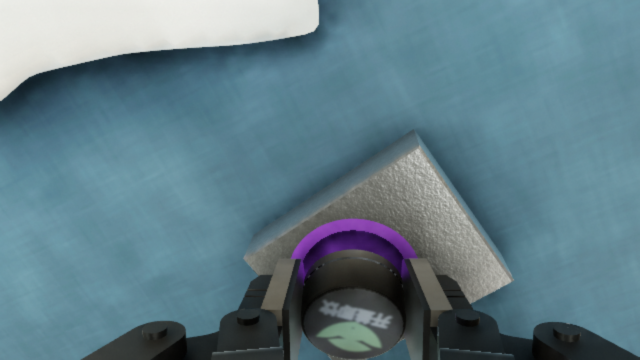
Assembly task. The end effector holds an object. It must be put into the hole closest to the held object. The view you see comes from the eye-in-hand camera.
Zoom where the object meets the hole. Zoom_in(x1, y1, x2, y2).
zoom_in(250, 140, 470, 360)
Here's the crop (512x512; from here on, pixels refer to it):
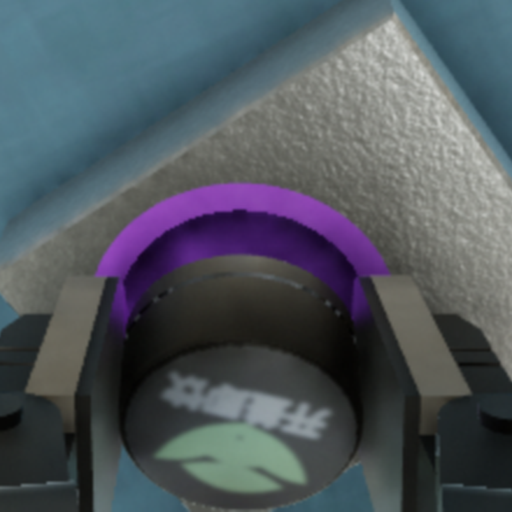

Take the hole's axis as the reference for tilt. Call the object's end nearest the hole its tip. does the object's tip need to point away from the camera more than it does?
yes

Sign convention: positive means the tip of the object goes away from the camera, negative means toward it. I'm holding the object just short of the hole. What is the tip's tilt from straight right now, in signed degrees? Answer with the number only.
-10

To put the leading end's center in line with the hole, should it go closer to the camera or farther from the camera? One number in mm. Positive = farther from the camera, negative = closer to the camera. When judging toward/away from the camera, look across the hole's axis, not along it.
0

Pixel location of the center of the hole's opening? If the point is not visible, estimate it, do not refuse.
(242, 323)

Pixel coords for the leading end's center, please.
(240, 344)

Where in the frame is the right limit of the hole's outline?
(369, 328)

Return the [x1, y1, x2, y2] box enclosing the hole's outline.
[117, 211, 369, 427]

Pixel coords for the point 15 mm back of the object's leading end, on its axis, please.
(240, 431)

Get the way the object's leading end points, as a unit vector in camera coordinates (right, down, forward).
[0.06, -0.52, 0.86]

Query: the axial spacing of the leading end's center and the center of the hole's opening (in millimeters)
5 mm

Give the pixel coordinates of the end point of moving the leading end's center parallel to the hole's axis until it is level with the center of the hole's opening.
(240, 323)

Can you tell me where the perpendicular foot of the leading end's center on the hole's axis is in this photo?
(241, 344)
